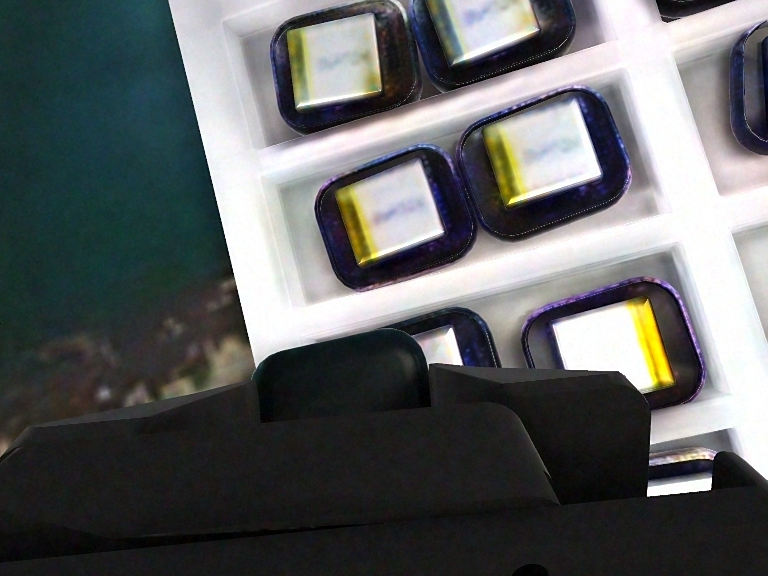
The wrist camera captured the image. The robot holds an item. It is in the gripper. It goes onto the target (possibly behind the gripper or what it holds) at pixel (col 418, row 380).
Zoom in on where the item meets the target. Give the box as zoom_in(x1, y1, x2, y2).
zoom_in(190, 200, 560, 570)
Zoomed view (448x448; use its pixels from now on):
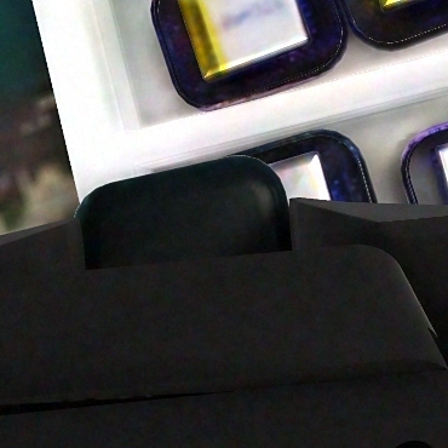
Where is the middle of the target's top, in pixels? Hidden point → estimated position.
[276, 218]
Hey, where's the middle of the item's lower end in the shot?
[189, 258]
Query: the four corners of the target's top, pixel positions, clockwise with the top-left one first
[206, 182], [317, 149], [349, 256], [235, 286]
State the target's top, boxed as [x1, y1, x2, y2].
[206, 149, 349, 286]
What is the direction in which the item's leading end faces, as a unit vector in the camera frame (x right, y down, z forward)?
[-0.02, 0.15, 0.99]
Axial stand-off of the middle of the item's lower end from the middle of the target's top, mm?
Hard to tell when looking along the axis: about 16 to 38 mm. A look from the side would settle it.
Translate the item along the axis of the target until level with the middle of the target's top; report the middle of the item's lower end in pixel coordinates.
[221, 241]
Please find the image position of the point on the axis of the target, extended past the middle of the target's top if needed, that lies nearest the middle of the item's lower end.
[253, 230]
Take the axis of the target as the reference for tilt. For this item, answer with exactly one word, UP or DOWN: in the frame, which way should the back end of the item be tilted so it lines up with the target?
DOWN
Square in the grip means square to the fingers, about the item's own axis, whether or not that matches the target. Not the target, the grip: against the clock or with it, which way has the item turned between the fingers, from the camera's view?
against
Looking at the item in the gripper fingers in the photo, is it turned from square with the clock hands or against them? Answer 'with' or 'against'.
against
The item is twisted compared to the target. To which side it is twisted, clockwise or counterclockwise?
Clockwise
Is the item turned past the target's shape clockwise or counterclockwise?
clockwise
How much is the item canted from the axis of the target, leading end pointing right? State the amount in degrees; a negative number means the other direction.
-12
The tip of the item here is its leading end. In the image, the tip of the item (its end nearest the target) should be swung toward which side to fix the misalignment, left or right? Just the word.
right
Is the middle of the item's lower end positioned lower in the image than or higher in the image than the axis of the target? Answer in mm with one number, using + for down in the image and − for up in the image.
6.0
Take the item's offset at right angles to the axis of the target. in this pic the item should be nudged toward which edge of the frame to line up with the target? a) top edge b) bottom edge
a
